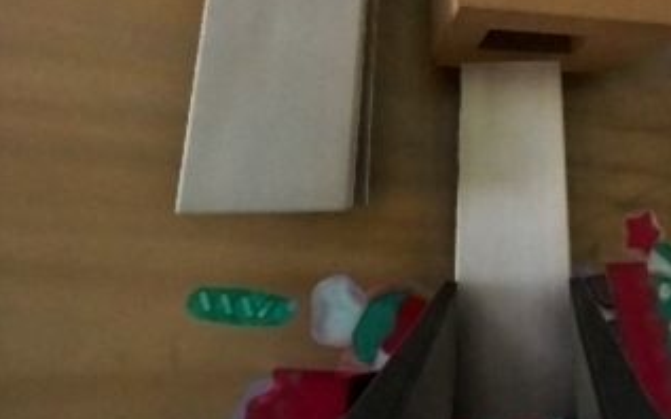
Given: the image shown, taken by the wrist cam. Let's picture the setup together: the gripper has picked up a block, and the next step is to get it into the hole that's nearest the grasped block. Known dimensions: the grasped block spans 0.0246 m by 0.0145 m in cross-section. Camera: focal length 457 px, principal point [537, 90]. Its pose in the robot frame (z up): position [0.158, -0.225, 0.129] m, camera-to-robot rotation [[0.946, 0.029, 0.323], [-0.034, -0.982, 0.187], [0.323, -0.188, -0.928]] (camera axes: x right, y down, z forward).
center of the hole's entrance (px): [534, 42]
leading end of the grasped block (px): [511, 71]
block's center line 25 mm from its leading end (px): [512, 166]
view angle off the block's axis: 67.8 degrees
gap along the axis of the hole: 5 mm
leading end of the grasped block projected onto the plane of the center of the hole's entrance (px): [511, 53]

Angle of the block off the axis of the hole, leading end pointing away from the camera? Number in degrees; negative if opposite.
8.9

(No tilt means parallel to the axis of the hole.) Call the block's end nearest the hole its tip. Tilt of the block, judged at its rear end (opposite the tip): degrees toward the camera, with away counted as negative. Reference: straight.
8.9°

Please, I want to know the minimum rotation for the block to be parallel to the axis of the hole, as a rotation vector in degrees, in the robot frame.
[8, 0, 3]

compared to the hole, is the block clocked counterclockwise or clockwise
counterclockwise

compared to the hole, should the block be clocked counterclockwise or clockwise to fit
clockwise

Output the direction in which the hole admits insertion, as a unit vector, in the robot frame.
[0.00, 1.00, 0.00]

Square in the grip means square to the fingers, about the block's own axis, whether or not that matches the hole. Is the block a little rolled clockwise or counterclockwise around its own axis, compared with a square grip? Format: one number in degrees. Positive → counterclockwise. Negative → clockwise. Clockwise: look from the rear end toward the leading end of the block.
-1.3

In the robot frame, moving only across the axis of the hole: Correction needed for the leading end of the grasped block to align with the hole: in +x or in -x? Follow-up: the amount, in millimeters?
3 mm +x

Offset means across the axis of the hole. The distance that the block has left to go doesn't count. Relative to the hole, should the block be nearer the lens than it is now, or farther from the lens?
Nearer
